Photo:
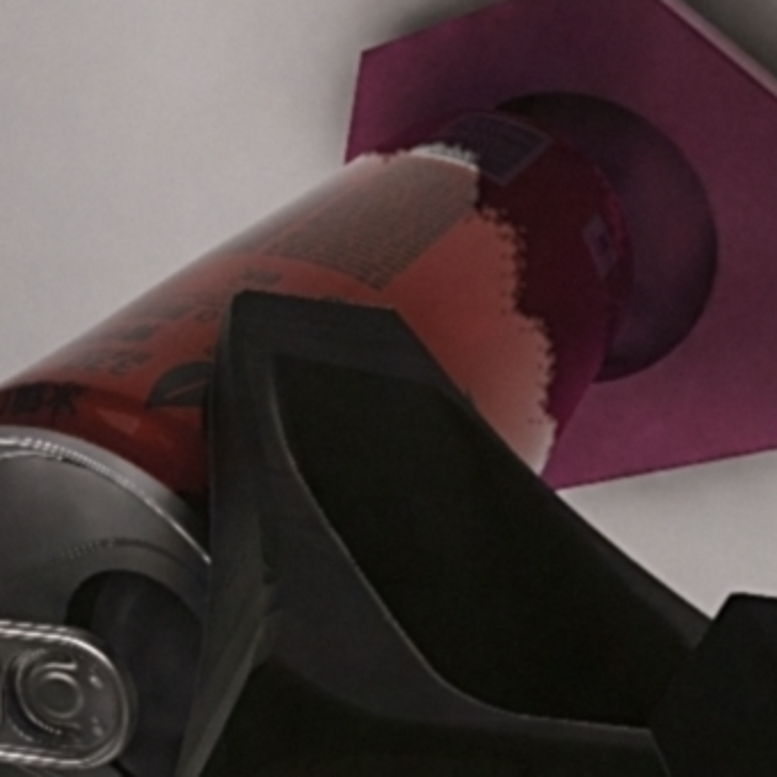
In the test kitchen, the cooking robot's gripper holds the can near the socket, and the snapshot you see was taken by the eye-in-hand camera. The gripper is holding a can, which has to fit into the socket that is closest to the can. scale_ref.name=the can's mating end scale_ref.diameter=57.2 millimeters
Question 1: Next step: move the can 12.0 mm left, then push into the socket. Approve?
Not yet. That move goes the wrong way. Tilt the can's tail end 4 degrees up in the image, pivoting on its leading end. Shift the can 12.0 mm right. Then push it straight in.

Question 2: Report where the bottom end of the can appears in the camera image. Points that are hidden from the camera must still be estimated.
(498, 238)

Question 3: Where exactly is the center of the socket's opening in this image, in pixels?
(563, 238)

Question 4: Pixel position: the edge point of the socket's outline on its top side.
(565, 91)

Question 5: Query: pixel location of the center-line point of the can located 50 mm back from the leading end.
(410, 330)

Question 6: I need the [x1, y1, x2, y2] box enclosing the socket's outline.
[423, 91, 716, 383]

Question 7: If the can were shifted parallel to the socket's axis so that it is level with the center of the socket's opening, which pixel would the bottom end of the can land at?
(504, 234)
